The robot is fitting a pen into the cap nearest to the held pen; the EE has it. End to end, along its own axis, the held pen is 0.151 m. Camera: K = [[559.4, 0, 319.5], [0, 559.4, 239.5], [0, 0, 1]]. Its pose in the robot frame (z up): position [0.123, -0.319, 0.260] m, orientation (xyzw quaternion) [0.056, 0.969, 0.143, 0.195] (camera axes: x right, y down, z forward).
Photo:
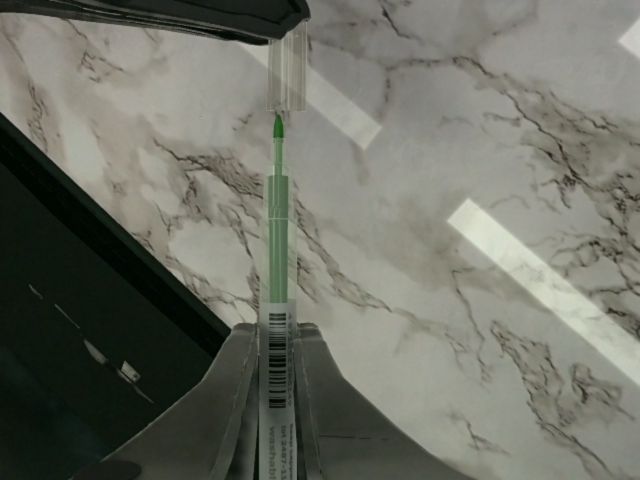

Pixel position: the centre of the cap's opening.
(286, 110)
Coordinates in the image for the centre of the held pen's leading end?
(278, 114)
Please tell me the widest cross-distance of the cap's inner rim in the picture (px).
32
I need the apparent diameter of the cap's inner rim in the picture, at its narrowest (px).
1
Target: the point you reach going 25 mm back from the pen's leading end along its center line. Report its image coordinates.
(278, 211)
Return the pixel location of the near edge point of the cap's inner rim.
(286, 110)
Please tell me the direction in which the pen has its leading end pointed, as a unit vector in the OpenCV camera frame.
[0.00, -1.00, -0.03]
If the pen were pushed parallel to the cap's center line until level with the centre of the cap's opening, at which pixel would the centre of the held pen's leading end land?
(278, 110)
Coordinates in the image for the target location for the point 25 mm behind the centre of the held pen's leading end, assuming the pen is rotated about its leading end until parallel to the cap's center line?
(277, 209)
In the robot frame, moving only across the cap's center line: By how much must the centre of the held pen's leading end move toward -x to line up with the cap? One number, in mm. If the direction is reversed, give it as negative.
0
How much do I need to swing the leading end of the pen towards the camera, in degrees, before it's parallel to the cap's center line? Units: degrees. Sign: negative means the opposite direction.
+10
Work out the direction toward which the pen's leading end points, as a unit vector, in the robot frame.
[-0.07, -0.96, -0.27]
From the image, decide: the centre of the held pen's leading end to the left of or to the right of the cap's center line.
Left
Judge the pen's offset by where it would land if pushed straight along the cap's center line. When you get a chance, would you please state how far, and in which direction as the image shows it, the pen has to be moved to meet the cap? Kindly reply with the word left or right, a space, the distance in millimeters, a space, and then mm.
right 2 mm
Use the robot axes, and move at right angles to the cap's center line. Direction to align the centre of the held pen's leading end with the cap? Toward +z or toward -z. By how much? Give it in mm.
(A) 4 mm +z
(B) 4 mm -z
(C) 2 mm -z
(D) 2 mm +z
B
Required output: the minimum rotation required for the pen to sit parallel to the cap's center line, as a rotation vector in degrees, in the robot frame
[-9, 2, -5]
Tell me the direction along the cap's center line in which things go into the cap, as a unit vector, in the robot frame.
[-0.16, -0.98, -0.11]
